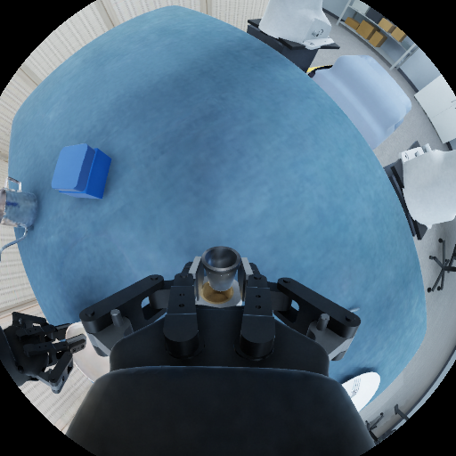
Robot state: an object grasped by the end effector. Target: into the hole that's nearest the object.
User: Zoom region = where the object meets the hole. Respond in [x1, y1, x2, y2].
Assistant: [180, 240, 280, 340]
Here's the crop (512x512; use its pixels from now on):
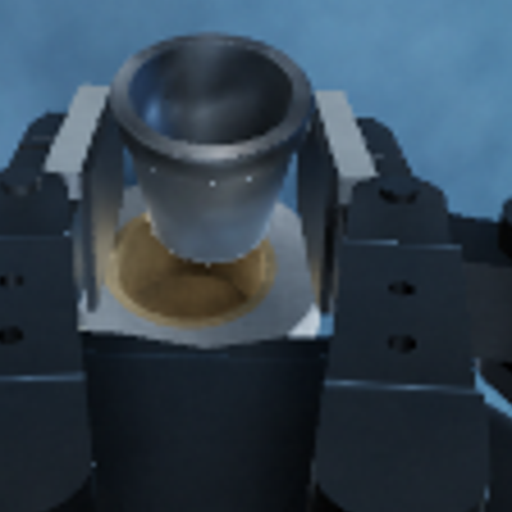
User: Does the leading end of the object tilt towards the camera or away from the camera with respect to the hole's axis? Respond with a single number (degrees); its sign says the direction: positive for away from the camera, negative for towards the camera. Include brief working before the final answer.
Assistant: If it were straight, the object would be seen about 45° from end-on
It's seen about 43° from end-on
Its tail end leans 45 - 43 = 2° towards the camera, so its leading end points away from the camera
Answer: 2
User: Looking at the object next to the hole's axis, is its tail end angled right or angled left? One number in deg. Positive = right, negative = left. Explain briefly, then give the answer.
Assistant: Leading end at x=210, y=223
30 mm back along its center line: x=211, y=95
If it were straight, that would be at x=212, y=89
The difference has a component of 0.4 px left
At about 6.35 px/mm, that's 0.4 / 6.35 = 0.1 mm
Its tail end leans asin(0.1 / 30) = 0° that way
Answer: 0
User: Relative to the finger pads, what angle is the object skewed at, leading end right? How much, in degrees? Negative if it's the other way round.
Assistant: 0
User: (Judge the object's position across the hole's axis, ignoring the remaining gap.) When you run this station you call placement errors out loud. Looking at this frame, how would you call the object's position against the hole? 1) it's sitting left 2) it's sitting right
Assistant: 2
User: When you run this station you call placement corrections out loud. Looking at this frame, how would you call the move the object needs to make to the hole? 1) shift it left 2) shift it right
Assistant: 1
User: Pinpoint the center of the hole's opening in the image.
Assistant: x=189, y=262
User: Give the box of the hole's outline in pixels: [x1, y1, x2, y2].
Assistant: [113, 211, 265, 319]
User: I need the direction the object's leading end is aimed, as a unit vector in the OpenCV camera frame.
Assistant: [-0.03, 0.87, 0.50]
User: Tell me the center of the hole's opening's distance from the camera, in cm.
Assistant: 17.5 cm
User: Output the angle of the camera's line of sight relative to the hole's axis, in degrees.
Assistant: 43°
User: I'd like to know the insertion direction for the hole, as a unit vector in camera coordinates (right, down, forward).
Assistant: [-0.04, 0.89, 0.45]
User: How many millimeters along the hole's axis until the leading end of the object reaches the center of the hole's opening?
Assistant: 10.6 mm
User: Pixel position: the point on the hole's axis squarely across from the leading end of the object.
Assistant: x=189, y=223
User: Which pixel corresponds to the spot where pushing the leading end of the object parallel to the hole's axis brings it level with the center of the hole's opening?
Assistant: x=209, y=263
